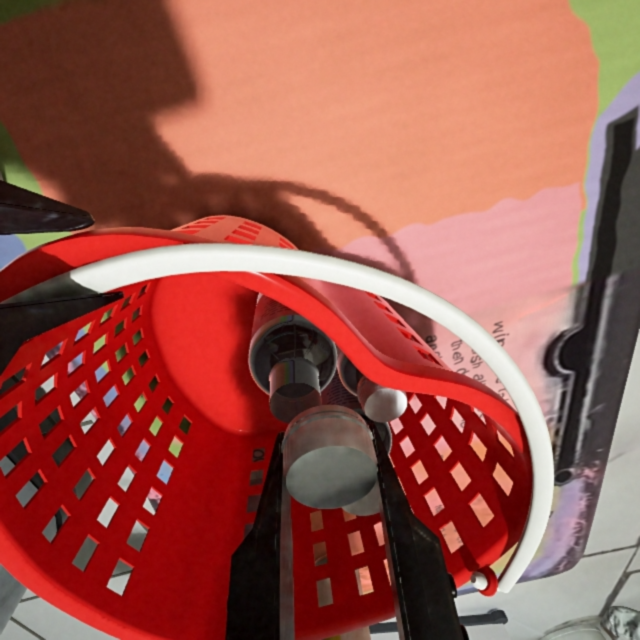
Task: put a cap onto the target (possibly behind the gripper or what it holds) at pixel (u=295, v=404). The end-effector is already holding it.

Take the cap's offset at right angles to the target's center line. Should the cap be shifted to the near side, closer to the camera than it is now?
No

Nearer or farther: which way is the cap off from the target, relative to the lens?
Nearer
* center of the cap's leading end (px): (326, 436)
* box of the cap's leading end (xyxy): [284, 403, 368, 466]
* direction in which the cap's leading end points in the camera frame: [-0.08, -0.46, 0.89]
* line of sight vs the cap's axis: 46 deg
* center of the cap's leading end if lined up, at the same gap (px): (298, 451)
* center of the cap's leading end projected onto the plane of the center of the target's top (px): (319, 390)
